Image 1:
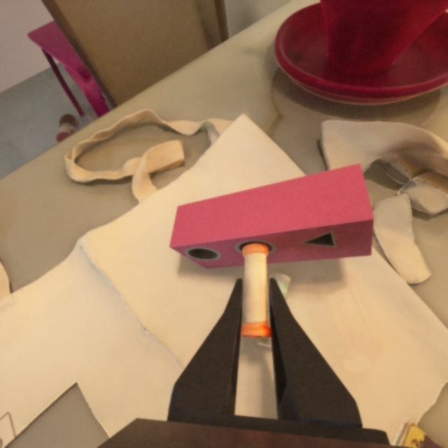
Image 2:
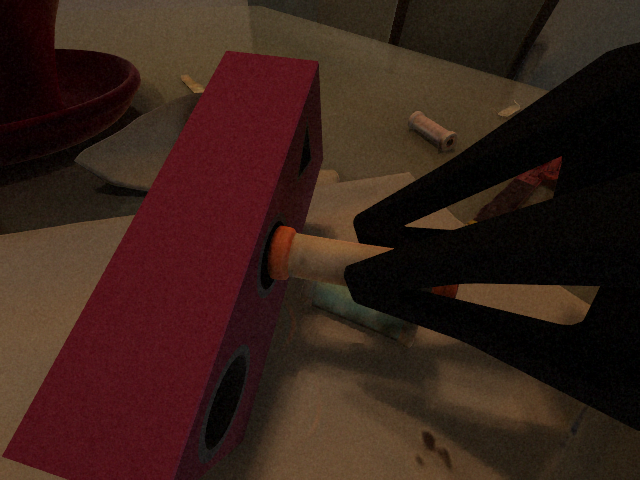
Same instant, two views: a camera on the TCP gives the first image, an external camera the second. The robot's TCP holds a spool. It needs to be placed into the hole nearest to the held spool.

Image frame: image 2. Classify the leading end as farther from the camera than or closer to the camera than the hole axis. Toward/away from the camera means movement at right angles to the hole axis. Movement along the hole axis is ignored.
Closer

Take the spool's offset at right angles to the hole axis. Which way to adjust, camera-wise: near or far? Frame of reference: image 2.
Far.

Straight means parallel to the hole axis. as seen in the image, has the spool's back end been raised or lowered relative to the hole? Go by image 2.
it's been raised.

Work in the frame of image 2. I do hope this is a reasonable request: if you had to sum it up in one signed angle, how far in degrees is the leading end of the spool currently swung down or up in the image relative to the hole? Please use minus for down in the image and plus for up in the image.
-2°
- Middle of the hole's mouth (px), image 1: (255, 248)
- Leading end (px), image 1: (255, 247)
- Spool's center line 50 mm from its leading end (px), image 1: (256, 322)
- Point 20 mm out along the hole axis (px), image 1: (254, 275)
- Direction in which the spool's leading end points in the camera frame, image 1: [0.06, -0.86, 0.50]
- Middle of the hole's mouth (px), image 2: (273, 255)
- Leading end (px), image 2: (274, 251)
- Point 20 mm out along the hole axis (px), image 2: (329, 266)
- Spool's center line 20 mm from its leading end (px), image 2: (331, 260)
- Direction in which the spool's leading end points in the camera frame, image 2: [-0.98, -0.15, 0.13]
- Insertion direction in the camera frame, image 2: [-0.97, -0.19, 0.13]
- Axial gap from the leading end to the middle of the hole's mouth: 1 mm
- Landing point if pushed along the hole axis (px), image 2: (273, 251)
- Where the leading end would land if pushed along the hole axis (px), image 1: (255, 247)
